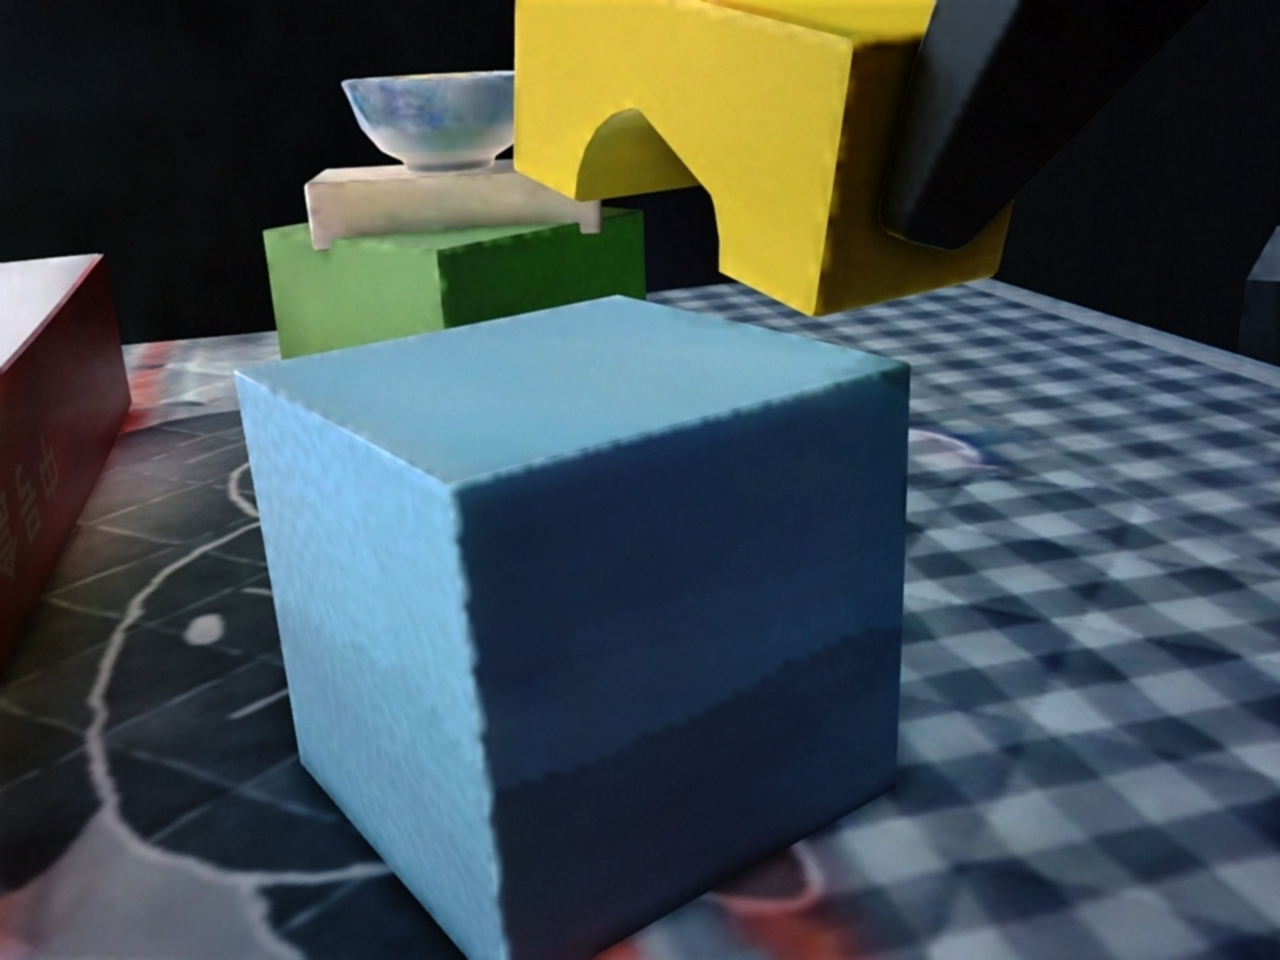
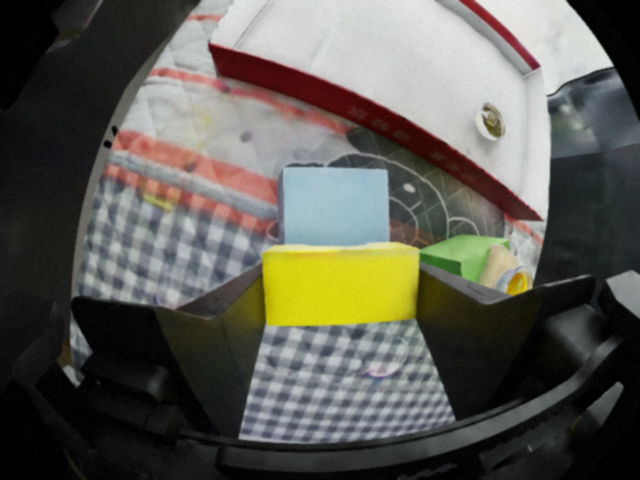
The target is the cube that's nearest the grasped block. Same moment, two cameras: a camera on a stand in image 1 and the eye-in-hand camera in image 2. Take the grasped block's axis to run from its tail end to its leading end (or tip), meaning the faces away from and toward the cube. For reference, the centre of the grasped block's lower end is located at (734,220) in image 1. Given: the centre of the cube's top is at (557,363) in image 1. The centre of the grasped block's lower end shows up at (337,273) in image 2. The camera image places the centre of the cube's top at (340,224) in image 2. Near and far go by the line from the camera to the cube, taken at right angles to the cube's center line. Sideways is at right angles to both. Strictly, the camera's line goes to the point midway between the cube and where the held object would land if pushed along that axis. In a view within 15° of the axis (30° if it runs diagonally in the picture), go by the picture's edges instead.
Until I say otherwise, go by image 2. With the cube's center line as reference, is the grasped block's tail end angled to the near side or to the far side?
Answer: Near side
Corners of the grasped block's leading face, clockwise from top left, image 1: (509,171), (681,151), (1000,278), (812,323)
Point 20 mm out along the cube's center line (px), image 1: (545,195)
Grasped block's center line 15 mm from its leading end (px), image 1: (747,95)
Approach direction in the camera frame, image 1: [0.05, 0.94, 0.35]
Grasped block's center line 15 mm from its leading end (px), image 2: (340,281)
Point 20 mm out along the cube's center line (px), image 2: (353,225)
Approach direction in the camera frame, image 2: [-0.22, -0.08, 0.97]
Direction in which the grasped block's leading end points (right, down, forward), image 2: [-0.02, -0.08, 1.00]
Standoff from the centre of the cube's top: 15 mm
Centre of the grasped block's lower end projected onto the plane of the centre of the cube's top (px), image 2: (329,268)
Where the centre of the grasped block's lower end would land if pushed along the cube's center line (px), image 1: (736,339)
